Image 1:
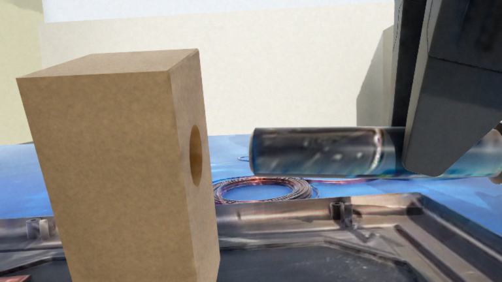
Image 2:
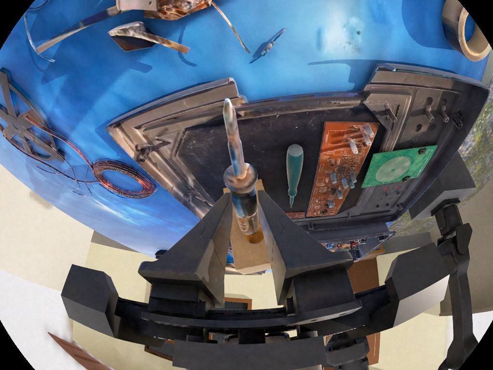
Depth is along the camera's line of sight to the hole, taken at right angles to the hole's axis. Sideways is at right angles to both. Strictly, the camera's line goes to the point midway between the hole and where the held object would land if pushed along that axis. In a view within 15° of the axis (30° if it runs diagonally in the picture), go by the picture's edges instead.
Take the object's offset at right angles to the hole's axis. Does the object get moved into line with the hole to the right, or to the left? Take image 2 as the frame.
right
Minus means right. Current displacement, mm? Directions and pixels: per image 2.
1.8 mm
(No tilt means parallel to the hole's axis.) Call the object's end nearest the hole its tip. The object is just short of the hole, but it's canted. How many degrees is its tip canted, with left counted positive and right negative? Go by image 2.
+6°
